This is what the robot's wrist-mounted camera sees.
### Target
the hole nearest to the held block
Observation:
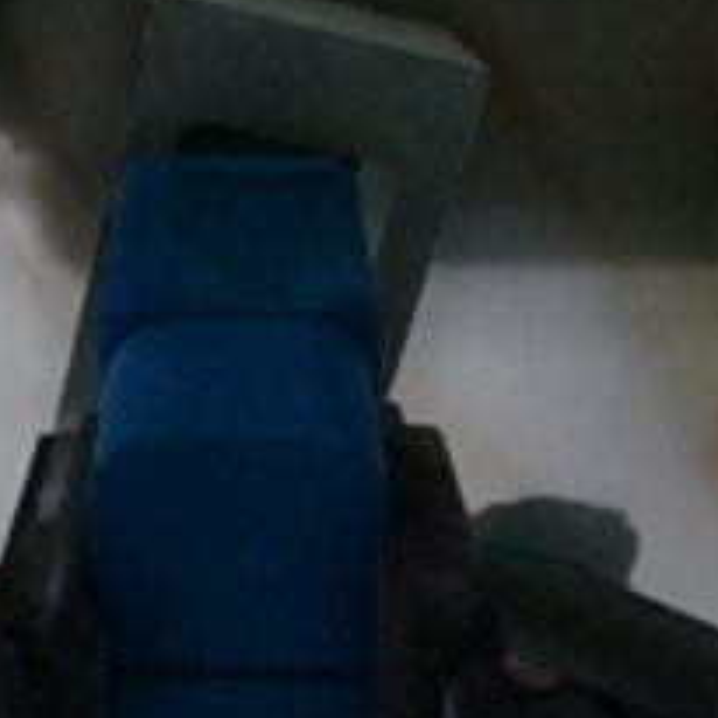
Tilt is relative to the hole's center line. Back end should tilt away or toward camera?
toward

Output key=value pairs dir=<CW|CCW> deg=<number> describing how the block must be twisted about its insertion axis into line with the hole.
dir=CW deg=14.7

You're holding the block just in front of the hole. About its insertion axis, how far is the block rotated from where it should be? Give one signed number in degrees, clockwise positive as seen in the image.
-14.7°

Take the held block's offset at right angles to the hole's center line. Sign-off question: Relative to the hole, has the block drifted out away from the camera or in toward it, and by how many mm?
In toward the camera, 3 mm
